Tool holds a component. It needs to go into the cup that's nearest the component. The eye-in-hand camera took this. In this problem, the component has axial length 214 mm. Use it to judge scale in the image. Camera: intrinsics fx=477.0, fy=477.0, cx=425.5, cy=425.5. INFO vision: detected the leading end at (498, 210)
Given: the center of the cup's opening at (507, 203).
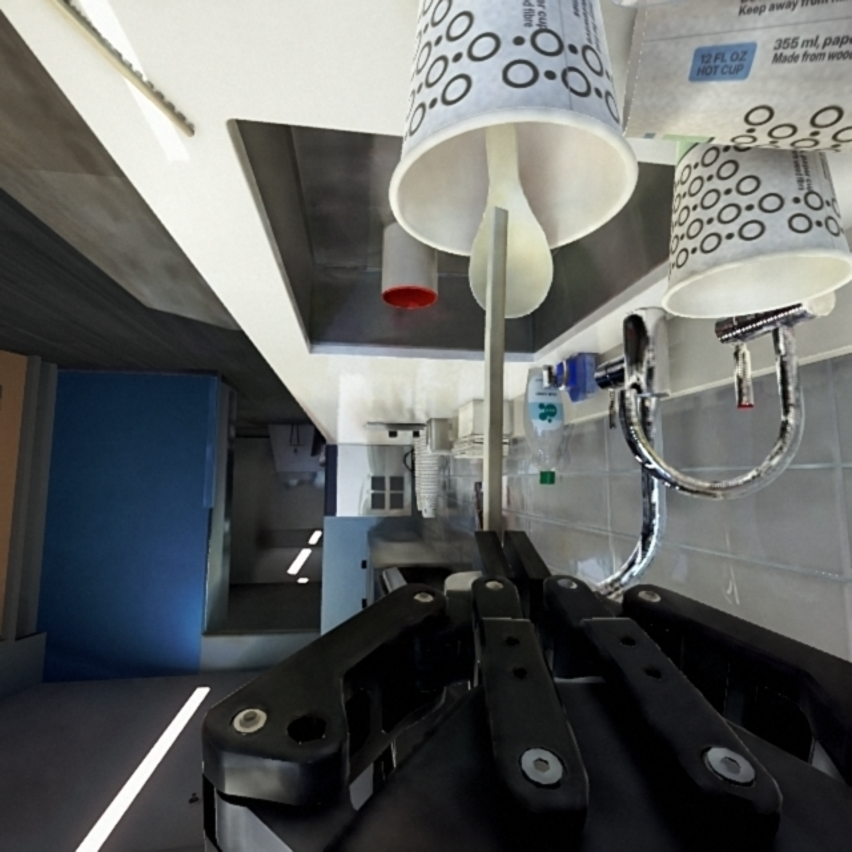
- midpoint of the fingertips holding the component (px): (496, 559)
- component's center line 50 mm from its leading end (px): (498, 339)
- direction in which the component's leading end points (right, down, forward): [0.02, -1.00, 0.10]
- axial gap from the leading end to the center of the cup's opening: 2 mm
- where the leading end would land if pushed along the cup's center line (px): (498, 204)
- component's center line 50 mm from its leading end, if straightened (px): (501, 339)
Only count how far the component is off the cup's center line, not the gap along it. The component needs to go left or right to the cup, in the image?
Right
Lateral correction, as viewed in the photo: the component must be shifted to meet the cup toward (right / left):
Right
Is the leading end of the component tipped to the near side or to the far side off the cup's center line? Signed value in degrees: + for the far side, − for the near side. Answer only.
-1
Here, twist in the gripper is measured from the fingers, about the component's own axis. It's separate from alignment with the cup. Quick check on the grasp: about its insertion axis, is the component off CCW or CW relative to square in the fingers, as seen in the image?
CW
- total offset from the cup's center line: 3 mm
